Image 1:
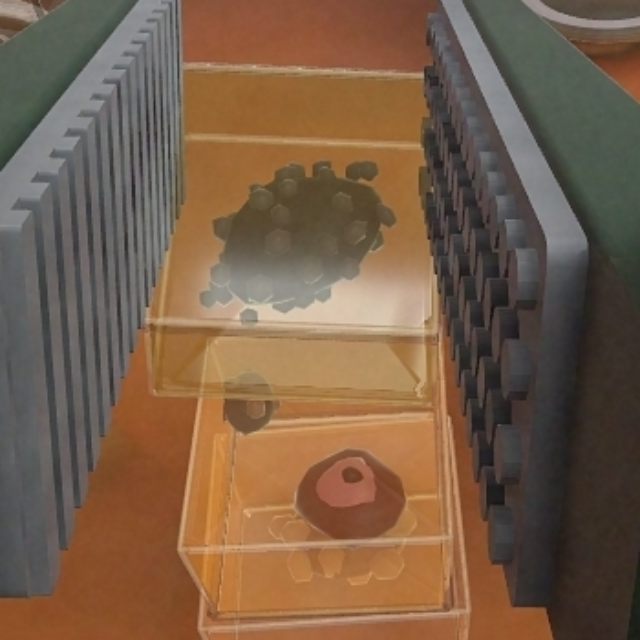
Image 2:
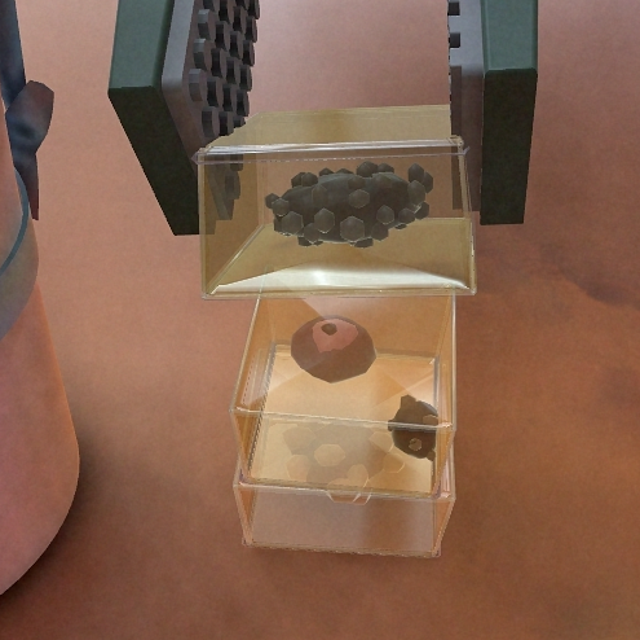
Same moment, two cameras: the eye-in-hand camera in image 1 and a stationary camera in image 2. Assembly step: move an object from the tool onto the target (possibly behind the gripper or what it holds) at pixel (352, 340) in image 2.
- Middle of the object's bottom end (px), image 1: (300, 265)
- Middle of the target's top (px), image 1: (318, 428)
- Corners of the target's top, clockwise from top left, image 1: (204, 335), (443, 321), (456, 541), (173, 553)
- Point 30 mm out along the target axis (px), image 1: (282, 230)
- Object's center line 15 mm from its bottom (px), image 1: (298, 194)
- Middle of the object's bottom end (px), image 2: (353, 257)
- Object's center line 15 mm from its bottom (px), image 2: (345, 130)
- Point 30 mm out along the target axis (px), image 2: (362, 149)
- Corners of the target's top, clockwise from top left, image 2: (263, 263), (457, 279), (458, 432), (225, 412)
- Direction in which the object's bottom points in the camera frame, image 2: [0.05, 0.93, 0.37]
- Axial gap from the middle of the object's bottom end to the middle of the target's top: 19.2 mm
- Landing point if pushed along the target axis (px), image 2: (347, 373)
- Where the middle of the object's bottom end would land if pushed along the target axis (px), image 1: (320, 384)
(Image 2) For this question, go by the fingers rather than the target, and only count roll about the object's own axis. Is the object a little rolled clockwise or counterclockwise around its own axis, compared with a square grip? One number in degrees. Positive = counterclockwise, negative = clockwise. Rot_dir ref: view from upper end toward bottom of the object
-1
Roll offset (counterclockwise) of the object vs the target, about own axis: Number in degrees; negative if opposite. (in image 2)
-2
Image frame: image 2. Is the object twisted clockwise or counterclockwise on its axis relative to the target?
Clockwise
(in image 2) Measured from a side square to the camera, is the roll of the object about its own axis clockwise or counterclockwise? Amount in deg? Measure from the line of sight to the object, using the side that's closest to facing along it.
Clockwise, 8°
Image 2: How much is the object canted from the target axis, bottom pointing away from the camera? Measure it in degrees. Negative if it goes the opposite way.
-21
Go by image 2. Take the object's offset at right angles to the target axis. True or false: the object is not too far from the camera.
True
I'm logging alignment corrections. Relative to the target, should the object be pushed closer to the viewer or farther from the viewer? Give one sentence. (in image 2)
It should be pushed farther from the viewer.
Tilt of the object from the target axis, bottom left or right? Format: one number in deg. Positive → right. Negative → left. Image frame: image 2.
6
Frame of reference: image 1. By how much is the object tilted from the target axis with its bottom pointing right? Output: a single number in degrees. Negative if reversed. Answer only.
-4
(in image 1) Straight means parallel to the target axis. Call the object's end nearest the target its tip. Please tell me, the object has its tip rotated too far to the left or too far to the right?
Too far to the left.
